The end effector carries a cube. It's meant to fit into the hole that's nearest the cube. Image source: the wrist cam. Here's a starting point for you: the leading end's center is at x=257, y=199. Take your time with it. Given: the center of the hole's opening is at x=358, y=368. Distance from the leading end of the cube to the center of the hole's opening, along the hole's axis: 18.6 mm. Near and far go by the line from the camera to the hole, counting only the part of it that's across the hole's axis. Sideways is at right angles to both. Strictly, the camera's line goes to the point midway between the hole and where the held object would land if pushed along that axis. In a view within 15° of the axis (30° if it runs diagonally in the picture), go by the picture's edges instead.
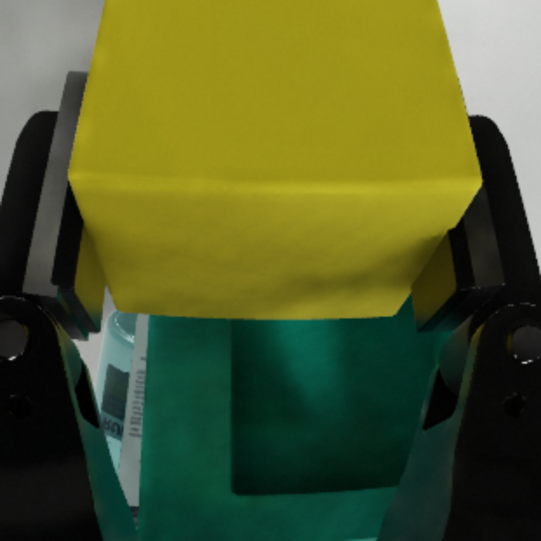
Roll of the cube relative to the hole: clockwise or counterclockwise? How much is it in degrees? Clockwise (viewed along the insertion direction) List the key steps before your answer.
Across its leading end, its midline runs from x=129, y=193 to x=383, y=198
Matched to the hole, that would run from x=129, y=195 to x=383, y=196
So it's rolled about 1° clockwise
Answer: 1° clockwise

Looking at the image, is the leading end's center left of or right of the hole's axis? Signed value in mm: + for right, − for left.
-30.1

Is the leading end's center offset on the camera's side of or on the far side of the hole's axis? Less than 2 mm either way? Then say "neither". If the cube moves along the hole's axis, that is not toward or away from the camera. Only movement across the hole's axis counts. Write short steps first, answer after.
Leading end at x=257, y=199, hole at x=358, y=368
Gap along the axis ≈ 18.6 mm
Pushed straight in, it lands at x=252, y=237
Its miss has a component of 93.2 px away from the camera
Scale that way ≈ 4.43 px/mm
Offset = 93.2 / 4.43 = 21.0 mm
Answer: Far side
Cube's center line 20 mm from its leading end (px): x=263, y=144
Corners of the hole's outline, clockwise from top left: x=231, y=257, x=459, y=248, x=495, y=471, x=230, y=495
